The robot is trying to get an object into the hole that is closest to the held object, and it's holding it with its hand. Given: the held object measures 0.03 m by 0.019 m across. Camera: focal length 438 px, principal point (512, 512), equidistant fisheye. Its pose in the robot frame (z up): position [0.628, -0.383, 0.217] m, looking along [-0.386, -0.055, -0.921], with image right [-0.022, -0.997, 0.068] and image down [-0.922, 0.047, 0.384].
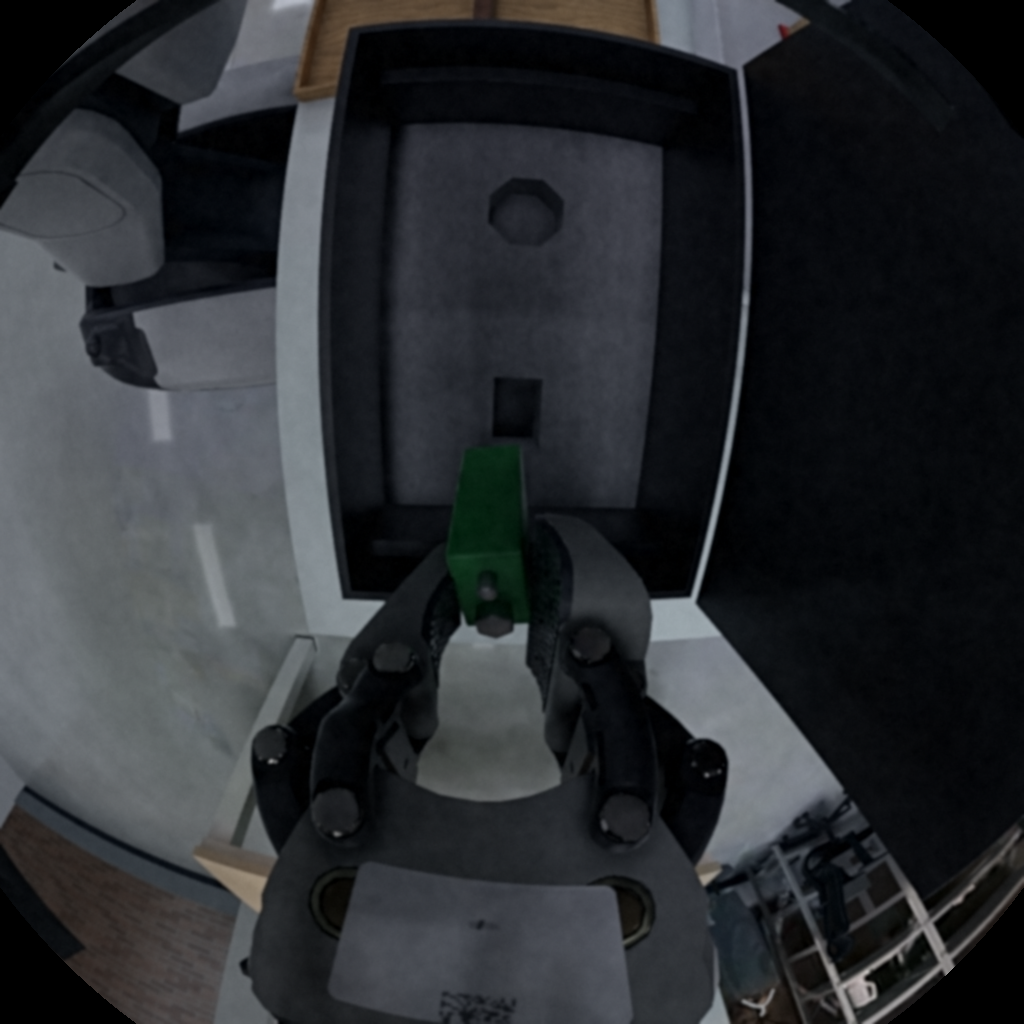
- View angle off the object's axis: 36 degrees
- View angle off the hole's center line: 11 degrees
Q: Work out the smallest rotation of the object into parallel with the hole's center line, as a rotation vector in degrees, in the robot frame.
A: [4, 17, 0]
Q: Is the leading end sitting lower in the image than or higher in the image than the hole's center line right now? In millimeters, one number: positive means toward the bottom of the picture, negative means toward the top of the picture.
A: +15.8
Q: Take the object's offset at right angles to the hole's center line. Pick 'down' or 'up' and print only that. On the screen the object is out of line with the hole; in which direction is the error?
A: down
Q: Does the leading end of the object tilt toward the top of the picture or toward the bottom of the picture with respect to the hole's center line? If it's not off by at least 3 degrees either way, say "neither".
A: Up
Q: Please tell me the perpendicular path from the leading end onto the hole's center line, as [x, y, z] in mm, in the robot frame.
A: [15.5, -10.7, 0.0]
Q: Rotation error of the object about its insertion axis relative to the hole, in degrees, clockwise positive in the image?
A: -9
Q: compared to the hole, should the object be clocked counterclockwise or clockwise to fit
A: clockwise
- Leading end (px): (497, 482)
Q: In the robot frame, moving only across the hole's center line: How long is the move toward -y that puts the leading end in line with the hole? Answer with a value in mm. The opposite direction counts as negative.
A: +10.7
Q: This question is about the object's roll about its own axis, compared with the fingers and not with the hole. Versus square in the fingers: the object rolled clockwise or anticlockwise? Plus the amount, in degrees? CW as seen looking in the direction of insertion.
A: 7 degrees anticlockwise
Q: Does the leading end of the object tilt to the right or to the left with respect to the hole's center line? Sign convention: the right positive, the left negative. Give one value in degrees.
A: +4
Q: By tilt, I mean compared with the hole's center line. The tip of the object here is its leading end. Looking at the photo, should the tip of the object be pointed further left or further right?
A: It should be pointed further left.
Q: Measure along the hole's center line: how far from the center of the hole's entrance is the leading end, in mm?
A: Can't tell exactly when looking along the axis: about 39 to 59 mm. A side view would settle it.
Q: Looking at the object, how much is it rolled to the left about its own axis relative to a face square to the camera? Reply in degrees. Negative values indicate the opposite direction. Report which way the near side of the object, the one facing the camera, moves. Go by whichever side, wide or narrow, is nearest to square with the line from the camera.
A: +9
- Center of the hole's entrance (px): (516, 414)
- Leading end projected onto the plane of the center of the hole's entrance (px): (493, 449)
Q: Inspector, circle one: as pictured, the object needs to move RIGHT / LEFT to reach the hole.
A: Right
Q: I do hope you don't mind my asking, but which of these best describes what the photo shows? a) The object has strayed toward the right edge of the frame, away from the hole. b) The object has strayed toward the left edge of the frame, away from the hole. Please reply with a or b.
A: b
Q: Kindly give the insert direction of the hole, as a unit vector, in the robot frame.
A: [0.00, 0.00, -1.00]
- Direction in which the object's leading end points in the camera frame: [0.00, -0.64, 0.77]
